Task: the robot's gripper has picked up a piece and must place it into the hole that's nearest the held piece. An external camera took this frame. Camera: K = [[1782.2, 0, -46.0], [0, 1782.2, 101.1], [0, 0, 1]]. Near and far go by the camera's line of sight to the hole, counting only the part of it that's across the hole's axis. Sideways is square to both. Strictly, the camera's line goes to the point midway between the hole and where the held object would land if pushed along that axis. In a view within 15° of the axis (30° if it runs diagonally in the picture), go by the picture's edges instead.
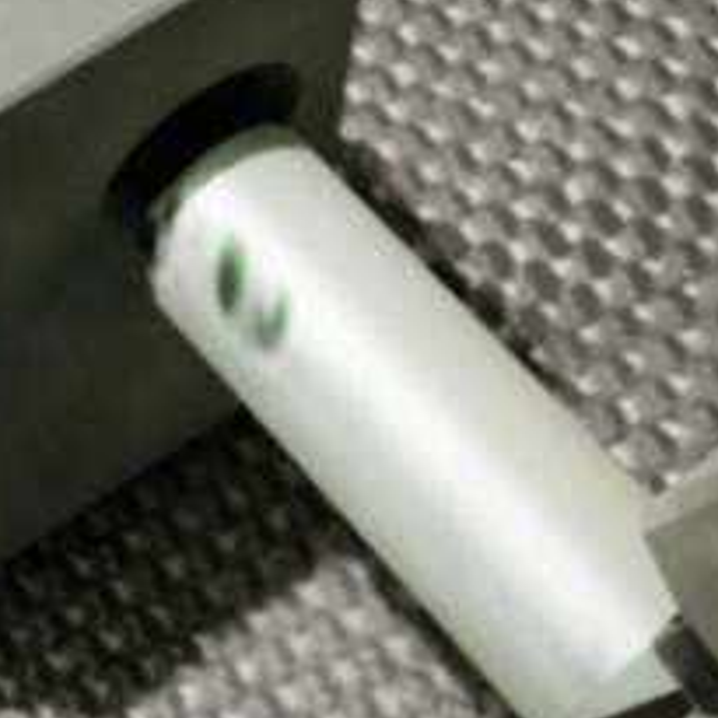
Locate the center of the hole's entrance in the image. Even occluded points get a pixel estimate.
x=202, y=148
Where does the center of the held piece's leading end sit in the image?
x=205, y=196
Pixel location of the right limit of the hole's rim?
x=300, y=72
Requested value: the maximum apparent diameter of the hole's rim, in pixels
246
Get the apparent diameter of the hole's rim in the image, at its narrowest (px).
90
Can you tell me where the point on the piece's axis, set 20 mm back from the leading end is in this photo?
x=379, y=383
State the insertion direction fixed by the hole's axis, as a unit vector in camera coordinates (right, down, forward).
[-0.52, -0.72, 0.46]
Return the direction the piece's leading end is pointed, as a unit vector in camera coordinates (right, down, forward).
[-0.59, -0.68, 0.43]
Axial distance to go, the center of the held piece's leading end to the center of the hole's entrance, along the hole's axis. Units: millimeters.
1.6 mm
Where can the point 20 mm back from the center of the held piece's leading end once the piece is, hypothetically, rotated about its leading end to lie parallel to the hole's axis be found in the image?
x=361, y=395
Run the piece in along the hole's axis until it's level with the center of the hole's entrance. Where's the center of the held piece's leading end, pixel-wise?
x=193, y=181
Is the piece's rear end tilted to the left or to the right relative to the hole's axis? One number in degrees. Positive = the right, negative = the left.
5
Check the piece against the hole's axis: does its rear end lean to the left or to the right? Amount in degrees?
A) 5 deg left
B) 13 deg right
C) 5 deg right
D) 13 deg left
C
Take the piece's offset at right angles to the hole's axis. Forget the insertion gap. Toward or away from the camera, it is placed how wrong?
Too far away from the camera
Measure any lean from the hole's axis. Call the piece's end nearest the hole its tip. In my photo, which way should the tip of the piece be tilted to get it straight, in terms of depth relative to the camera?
Away from the camera
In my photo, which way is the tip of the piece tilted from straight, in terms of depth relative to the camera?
Toward the camera
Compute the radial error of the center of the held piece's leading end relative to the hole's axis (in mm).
5.0
